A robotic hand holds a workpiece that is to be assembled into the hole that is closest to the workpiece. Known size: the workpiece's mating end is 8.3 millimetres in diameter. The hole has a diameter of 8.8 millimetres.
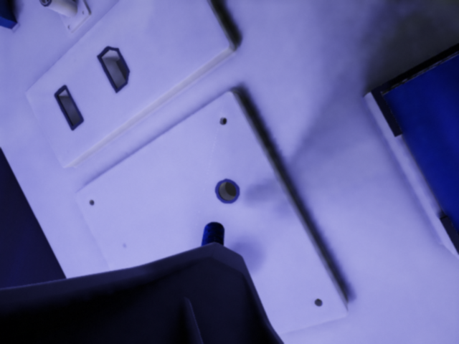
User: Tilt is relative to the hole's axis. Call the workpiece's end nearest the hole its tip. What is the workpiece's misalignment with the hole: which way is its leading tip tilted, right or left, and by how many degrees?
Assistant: Left, 17 degrees
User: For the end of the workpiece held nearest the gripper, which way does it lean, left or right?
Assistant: right
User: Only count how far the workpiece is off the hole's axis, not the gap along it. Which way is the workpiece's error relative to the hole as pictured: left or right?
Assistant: Right
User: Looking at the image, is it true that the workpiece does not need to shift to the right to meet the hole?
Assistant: Yes
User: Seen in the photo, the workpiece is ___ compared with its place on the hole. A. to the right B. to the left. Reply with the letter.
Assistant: A
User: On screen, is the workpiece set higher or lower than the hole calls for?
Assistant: lower
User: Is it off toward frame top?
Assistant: No
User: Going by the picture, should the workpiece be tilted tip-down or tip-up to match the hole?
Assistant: tip-down
